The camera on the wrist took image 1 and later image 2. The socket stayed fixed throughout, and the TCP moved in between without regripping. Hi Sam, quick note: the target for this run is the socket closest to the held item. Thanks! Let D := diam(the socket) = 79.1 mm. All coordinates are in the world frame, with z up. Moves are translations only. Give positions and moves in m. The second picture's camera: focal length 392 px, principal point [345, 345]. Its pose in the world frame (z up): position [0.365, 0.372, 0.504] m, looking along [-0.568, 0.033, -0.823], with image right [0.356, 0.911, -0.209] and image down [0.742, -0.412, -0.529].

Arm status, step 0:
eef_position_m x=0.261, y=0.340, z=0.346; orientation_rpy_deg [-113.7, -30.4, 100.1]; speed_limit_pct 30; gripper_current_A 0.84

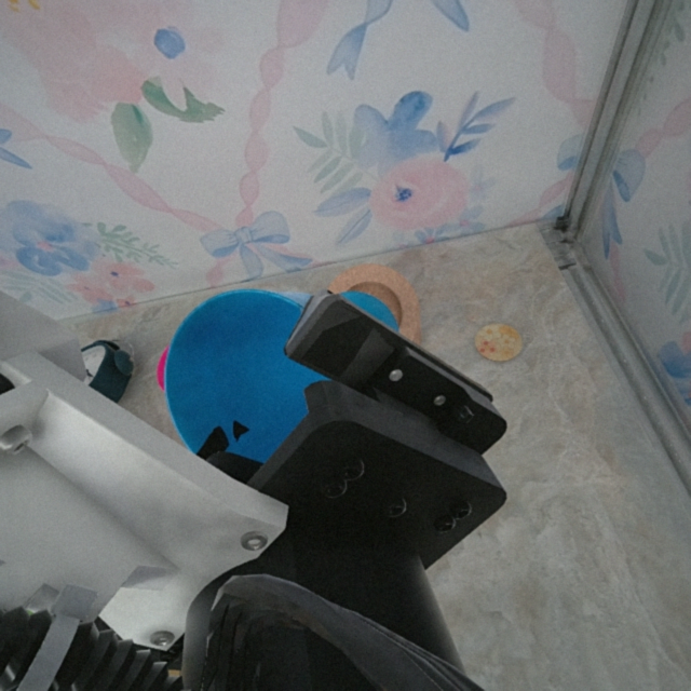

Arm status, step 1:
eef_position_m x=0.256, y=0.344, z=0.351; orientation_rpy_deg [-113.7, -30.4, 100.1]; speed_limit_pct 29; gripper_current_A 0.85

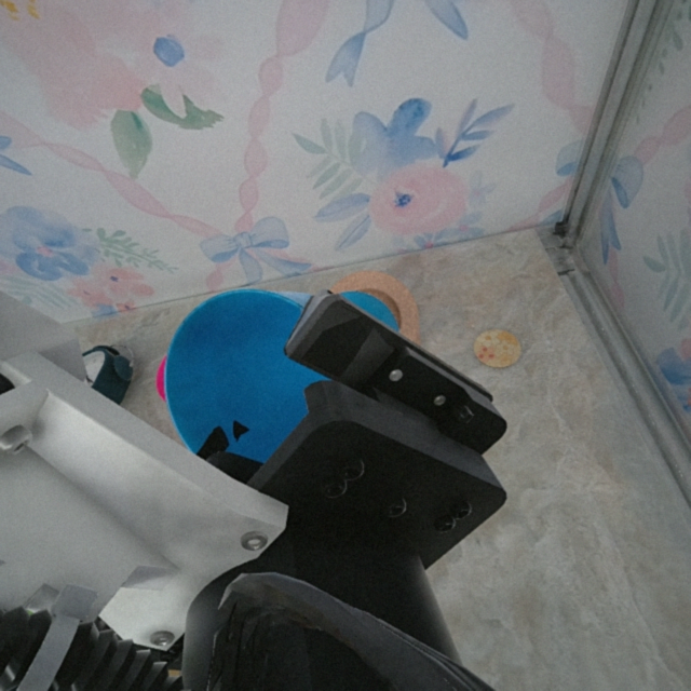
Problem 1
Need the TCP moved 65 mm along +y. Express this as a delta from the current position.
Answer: x=0.000, y=0.065, z=0.000
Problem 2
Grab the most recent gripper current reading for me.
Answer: 0.85 A
